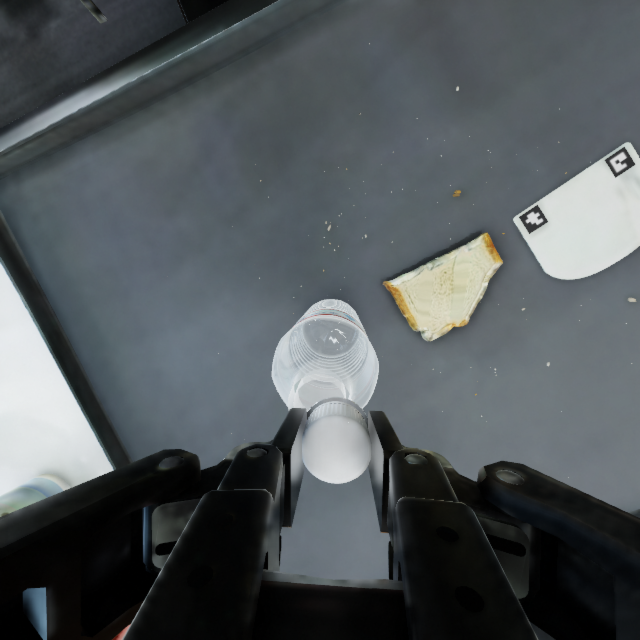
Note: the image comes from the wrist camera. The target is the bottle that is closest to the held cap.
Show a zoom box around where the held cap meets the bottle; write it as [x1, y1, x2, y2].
[240, 350, 400, 510]
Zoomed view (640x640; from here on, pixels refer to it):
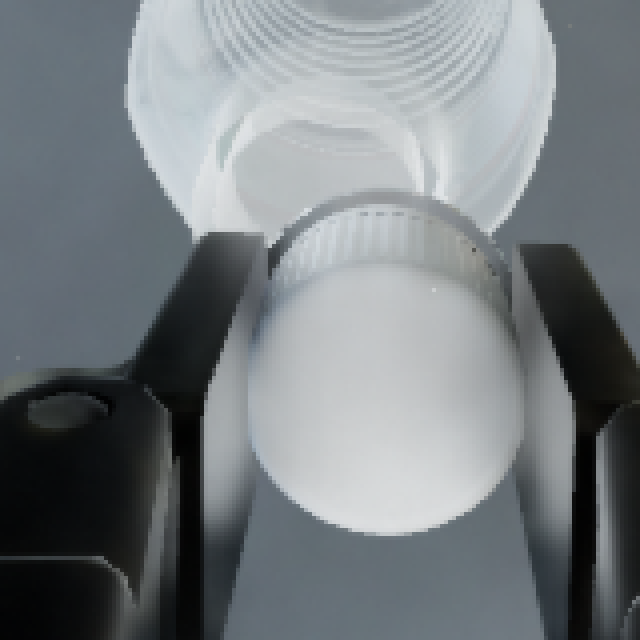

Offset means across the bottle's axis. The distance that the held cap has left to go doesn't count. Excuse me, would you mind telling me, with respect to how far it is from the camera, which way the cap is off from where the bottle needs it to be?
Too far from the camera

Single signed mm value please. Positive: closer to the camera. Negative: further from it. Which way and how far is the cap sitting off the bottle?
-8

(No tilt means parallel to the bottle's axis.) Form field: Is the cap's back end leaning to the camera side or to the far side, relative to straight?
The back end leans 4° to the camera side.

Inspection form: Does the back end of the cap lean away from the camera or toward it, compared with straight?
The back end leans 4° toward the camera.

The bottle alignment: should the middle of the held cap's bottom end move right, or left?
left

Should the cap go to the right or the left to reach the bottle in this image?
The left
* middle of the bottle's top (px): (318, 219)
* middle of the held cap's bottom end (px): (384, 317)
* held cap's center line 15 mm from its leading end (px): (383, 394)
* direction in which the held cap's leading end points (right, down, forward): [0.06, -0.08, 0.99]
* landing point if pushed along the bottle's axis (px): (384, 294)
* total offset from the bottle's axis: 11 mm
